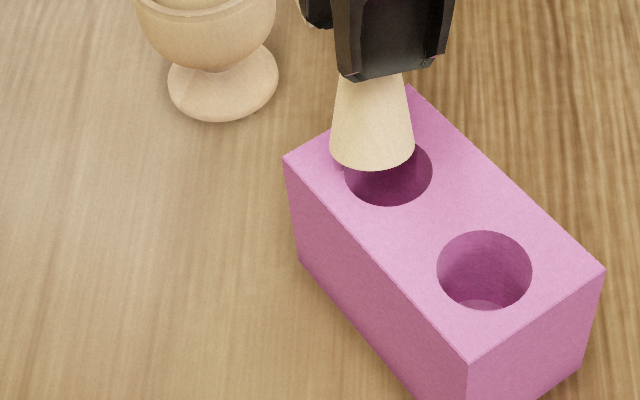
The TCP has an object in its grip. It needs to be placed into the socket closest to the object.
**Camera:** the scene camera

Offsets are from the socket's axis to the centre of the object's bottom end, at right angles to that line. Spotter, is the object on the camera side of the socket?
No
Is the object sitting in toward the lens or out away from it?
out
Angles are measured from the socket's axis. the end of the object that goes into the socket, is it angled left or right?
left
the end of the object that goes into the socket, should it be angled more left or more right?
right
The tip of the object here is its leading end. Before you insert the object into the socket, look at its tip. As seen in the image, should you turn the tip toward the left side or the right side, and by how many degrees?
The right side, 1.6 degrees
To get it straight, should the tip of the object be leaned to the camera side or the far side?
Lean it 14.4° to the far side.
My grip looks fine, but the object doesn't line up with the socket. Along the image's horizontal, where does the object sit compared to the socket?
To the left of it.
